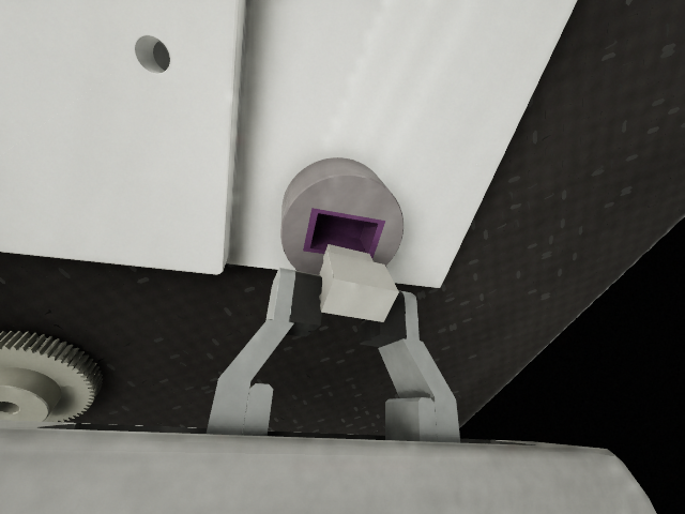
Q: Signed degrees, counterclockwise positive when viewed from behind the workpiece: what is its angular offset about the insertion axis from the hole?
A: -5

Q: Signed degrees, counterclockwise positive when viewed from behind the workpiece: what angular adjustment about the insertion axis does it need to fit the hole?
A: +5

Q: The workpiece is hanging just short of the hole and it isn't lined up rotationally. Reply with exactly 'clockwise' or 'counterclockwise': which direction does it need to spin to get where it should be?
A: counterclockwise

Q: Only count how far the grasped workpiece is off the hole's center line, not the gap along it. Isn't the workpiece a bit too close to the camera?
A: No

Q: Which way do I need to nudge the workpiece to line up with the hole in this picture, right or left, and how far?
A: Right, 2 mm

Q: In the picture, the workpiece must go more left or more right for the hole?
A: More right

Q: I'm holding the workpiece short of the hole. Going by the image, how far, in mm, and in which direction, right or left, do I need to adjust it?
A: 2 mm, right
